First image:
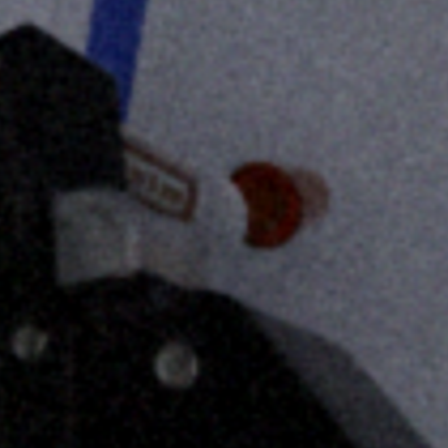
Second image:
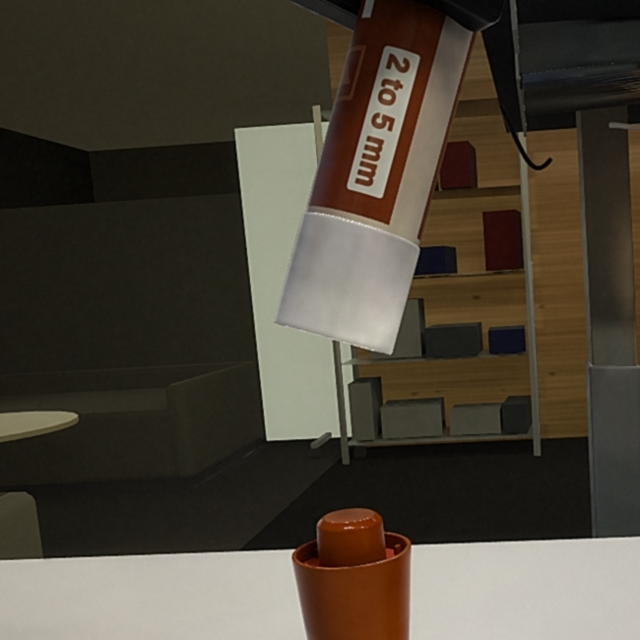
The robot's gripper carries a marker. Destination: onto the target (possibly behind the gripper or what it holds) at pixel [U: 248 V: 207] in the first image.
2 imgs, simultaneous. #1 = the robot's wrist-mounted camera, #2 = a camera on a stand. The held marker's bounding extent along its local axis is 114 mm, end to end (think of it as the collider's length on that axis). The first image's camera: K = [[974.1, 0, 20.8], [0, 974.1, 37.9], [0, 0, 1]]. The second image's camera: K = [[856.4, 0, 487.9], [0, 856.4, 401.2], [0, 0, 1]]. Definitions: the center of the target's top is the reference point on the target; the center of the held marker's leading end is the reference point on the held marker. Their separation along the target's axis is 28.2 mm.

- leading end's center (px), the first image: (204, 222)
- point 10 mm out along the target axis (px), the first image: (227, 212)
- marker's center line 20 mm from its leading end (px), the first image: (146, 193)
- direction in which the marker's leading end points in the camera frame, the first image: [0.63, 0.38, 0.68]
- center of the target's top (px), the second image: (348, 515)
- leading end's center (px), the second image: (332, 339)
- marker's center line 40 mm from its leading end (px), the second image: (403, 78)
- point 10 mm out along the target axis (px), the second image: (343, 453)
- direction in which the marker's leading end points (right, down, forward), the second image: [-0.27, 0.96, 0.02]
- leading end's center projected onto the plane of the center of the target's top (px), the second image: (348, 522)
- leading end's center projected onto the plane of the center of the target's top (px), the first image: (267, 209)

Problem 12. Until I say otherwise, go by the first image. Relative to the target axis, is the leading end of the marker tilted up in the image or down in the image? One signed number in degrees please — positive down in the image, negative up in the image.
20.0

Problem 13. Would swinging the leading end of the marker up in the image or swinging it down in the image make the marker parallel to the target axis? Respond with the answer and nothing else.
up

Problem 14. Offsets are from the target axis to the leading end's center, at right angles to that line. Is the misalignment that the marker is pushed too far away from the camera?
No

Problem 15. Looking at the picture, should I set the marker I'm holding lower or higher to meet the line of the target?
higher

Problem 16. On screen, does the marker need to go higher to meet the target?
Yes
